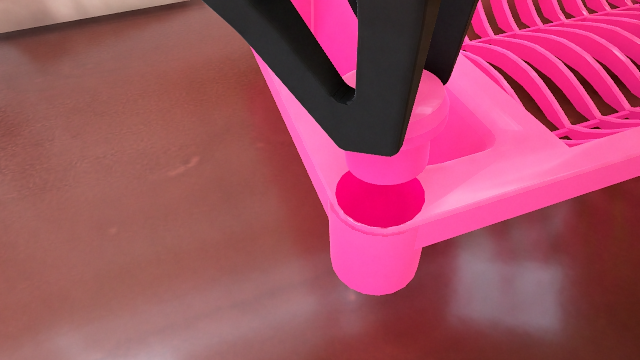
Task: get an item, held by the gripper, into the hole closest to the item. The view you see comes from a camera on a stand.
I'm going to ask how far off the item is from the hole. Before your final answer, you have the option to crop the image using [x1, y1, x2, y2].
[310, 90, 460, 240]
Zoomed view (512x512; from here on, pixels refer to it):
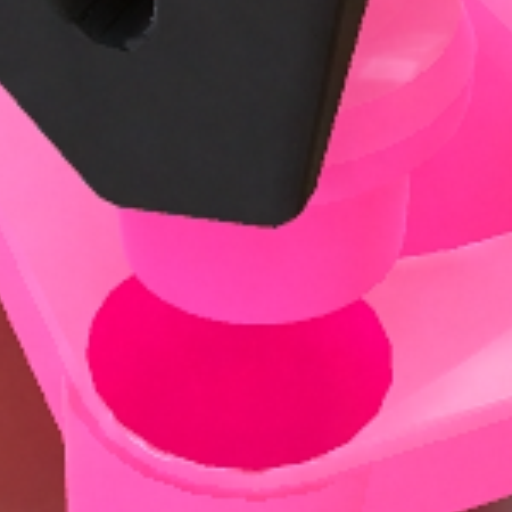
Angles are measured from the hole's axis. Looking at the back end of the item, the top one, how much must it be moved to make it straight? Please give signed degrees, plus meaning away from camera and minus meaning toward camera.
-2°
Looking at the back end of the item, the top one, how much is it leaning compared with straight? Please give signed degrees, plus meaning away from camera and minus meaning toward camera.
+2°
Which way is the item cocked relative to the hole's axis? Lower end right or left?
right
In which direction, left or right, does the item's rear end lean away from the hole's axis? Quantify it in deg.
left, 5°
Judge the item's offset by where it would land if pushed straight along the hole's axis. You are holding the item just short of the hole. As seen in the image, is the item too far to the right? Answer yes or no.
Yes
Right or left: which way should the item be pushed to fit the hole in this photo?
It should be pushed to the left.
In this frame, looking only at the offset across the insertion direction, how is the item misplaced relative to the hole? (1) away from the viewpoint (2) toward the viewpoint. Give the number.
1
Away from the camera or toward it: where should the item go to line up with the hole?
Toward it
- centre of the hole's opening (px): [238, 350]
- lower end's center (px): [260, 226]
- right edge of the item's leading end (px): [404, 229]
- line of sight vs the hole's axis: 42°
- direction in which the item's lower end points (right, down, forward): [0.12, 0.72, 0.68]
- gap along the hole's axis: 0.7 cm
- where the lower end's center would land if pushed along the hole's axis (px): [254, 290]
